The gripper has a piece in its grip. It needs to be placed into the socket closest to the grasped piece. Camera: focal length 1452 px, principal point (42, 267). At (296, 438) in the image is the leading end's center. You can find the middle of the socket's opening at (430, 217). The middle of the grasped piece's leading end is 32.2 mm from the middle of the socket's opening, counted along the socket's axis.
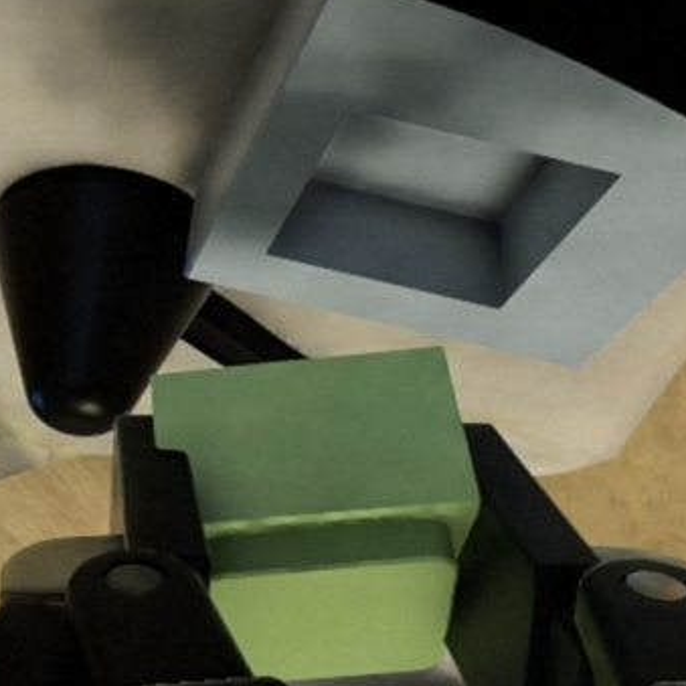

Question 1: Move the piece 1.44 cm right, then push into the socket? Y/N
No. Swing the piece's tail end 12° left and 6° to the far side, pivoting on its leading end. Roll it 18° clockwise, as seen from its tail end. Then make that move, and guide it straight in.
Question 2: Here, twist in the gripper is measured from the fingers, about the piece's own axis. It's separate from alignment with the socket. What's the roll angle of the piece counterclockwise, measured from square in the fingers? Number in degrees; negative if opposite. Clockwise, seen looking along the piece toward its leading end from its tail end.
+9
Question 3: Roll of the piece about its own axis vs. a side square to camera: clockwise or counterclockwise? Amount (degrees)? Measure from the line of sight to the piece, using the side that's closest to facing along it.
Clockwise, 4°
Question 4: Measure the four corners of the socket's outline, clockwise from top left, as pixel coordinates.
(349, 108), (622, 174), (499, 309), (265, 254)
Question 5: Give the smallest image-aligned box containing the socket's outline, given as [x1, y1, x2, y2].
[265, 108, 622, 309]
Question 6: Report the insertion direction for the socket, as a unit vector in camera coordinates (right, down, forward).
[0.17, -0.84, 0.52]
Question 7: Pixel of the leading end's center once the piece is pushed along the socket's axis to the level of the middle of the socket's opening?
(315, 214)
